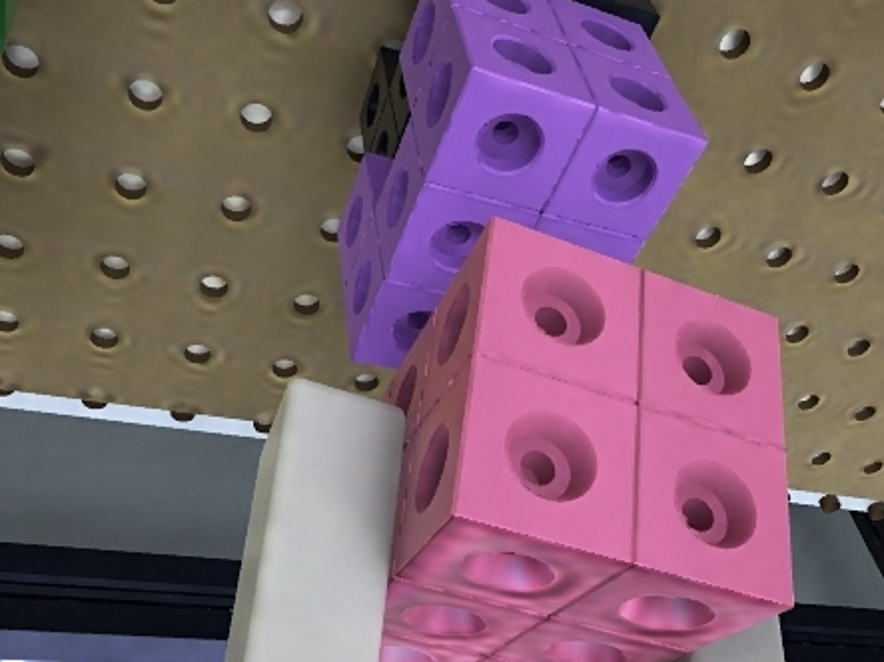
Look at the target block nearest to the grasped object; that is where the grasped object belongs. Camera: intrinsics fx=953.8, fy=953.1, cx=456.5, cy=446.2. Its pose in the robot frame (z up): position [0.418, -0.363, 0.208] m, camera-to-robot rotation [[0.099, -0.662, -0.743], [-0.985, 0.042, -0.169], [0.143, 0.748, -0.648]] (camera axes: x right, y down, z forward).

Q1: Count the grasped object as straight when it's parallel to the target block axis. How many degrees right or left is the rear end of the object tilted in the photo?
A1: 17° left.
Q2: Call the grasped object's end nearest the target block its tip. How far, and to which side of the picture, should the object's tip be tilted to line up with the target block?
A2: 17° to the left
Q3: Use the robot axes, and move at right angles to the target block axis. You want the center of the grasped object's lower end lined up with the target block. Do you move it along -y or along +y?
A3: -y
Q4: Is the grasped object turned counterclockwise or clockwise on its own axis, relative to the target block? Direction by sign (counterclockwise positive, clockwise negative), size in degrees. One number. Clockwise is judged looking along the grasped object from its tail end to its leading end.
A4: +1
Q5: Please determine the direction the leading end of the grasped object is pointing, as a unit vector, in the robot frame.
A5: [0.22, -0.24, -0.95]
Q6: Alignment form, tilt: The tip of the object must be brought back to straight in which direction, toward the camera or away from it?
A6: The tip must be brought back 8° away from the camera.
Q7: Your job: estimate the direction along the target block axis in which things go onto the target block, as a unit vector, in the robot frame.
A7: [0.00, 0.00, -1.00]
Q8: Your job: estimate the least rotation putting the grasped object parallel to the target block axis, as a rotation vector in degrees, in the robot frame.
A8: [14, 13, 0]
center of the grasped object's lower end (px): [540, 382]
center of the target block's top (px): [516, 260]
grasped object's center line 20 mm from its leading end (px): [529, 500]
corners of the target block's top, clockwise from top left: [471, 64], [712, 140], [548, 399], [347, 363]
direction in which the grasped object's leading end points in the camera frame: [0.12, -0.87, 0.49]
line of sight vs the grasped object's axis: 57 deg
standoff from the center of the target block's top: 28.8 mm
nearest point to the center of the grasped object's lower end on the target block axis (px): [551, 379]
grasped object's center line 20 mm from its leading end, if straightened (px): [569, 484]
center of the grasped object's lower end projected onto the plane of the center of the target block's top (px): [506, 262]
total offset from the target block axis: 1.7 mm
